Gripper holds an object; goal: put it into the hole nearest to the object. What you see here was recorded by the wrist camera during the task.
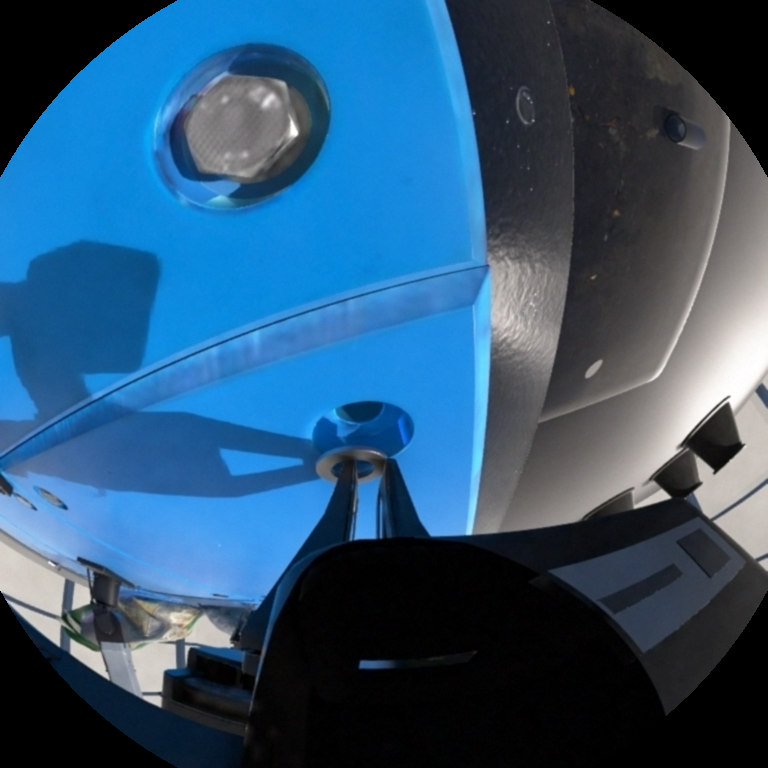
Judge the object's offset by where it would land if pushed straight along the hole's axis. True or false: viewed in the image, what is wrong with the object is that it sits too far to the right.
False

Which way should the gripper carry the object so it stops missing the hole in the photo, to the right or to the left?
It should carry it to the right.

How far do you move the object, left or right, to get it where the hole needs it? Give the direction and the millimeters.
5.9 mm right

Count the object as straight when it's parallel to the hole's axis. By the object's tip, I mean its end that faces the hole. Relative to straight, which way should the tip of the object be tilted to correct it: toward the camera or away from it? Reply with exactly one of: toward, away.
away

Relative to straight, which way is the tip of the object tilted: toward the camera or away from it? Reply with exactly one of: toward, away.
toward

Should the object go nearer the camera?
Yes

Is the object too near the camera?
No

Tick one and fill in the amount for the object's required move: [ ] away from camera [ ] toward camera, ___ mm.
Toward camera, 12.8 mm
